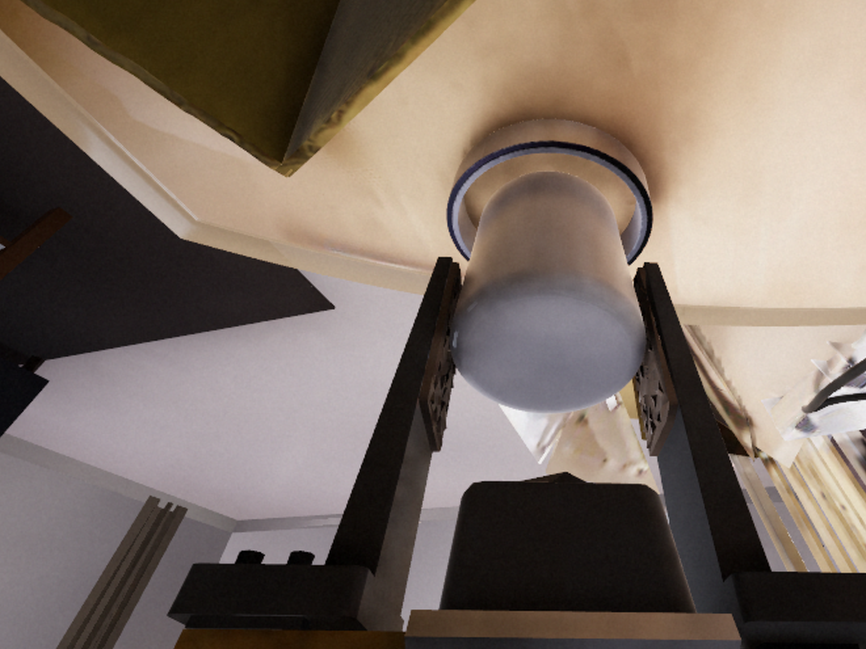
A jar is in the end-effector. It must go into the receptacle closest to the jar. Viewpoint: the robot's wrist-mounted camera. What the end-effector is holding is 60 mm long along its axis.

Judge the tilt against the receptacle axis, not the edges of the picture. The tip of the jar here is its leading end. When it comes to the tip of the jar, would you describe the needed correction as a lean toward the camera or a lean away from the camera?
Toward

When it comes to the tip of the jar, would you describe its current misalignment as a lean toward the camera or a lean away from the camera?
Away

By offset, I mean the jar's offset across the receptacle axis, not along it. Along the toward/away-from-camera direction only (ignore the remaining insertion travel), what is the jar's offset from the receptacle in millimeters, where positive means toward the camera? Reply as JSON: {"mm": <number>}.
{"mm": 6.0}

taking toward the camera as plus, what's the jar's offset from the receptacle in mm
+6.0 mm

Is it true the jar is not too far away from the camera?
Yes
